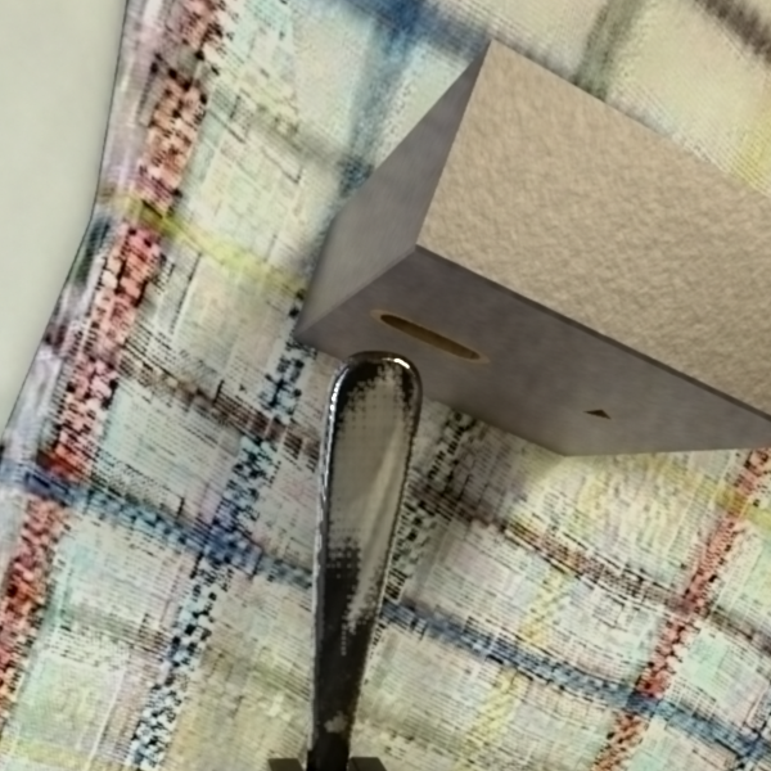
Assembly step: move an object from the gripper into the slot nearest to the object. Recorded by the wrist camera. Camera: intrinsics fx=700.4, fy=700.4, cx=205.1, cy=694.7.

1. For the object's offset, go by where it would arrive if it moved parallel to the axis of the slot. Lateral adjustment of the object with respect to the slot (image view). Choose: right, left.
Right
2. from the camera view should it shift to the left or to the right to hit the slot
to the right
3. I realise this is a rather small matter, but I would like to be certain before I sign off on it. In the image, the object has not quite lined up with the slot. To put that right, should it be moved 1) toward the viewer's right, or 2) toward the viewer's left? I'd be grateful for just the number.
1
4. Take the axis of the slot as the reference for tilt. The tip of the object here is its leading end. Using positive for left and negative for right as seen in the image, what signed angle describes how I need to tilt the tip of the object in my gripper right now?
-14°
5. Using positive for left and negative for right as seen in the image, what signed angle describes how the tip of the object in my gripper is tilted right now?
14°
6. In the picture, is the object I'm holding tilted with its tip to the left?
Yes
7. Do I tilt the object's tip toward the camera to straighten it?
No.
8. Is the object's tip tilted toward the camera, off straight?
Yes.
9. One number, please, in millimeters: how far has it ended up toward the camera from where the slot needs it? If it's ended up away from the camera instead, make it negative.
-2.2 mm
